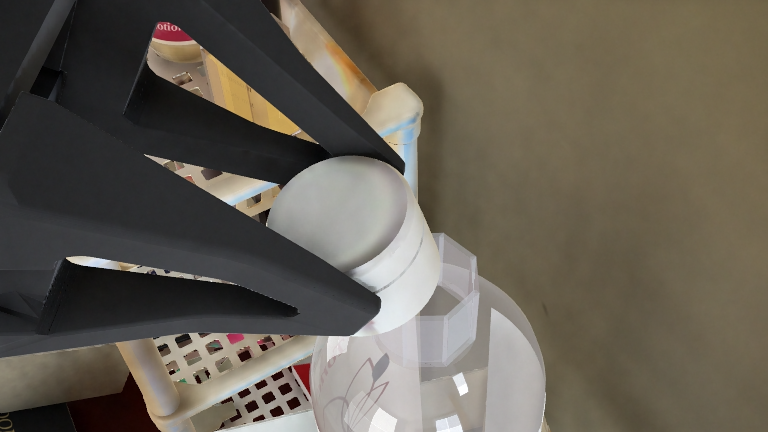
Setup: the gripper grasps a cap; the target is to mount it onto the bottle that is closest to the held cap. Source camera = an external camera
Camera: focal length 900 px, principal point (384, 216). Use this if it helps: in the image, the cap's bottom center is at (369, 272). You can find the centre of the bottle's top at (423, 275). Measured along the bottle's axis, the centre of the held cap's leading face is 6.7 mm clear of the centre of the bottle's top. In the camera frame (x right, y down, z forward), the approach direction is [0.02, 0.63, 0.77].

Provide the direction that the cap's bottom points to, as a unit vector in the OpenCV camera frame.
[0.25, 0.58, 0.78]
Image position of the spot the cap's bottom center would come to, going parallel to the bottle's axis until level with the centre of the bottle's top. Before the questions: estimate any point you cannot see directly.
(370, 289)
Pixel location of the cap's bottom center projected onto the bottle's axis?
(424, 257)
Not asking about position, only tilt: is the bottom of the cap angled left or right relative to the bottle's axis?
Right
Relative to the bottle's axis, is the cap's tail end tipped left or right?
Left
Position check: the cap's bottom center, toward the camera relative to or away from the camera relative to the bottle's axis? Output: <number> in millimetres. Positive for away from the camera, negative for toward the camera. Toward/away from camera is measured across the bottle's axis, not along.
-3.9
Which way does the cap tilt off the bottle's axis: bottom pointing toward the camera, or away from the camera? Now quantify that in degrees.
Away, 2.7°
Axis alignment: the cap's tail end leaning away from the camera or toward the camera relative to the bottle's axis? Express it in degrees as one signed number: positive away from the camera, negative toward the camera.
-2.7
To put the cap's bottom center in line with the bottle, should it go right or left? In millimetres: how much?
Right, 12.2 mm
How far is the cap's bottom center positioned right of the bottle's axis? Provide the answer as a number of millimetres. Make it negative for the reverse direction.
-12.2
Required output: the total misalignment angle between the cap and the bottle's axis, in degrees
13.3°
